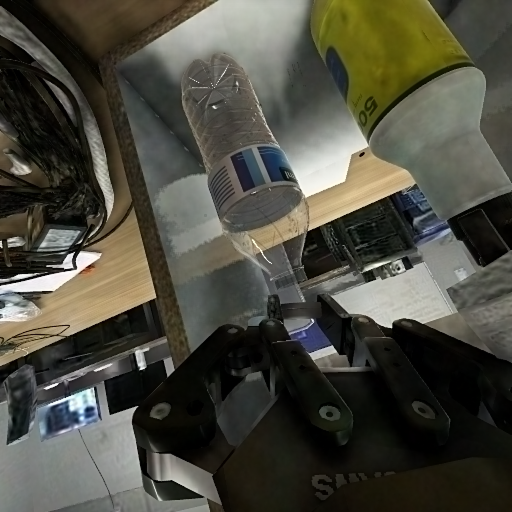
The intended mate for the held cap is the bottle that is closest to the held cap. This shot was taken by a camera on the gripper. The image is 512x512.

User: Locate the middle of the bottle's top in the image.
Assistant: x=291, y=284
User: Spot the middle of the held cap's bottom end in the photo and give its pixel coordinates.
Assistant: x=299, y=303
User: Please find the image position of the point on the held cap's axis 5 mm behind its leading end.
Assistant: x=300, y=311
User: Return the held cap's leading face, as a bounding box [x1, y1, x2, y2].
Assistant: [278, 301, 320, 304]
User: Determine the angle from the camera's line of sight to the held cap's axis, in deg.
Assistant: 87.7 degrees
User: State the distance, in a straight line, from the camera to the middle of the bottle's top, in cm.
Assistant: 18.0 cm
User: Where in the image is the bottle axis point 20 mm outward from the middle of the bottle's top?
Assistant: x=302, y=312
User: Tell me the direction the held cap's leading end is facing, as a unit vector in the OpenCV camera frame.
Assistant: [-0.05, -0.97, 0.23]
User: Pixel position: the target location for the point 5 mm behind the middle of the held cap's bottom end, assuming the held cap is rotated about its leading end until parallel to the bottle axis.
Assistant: x=302, y=310
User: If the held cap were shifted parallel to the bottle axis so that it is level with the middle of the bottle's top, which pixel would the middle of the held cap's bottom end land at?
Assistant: x=291, y=282
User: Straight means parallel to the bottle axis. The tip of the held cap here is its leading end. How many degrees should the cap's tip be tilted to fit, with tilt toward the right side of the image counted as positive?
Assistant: -17.2°
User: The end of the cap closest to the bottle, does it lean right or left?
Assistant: It leans right.
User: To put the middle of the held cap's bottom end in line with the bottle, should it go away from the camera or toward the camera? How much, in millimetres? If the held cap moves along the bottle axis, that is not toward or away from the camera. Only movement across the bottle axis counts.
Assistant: Can't tell exactly from this view: somewhere between 5.0 mm away and 34.0 mm away. A closer look or another angle would help.
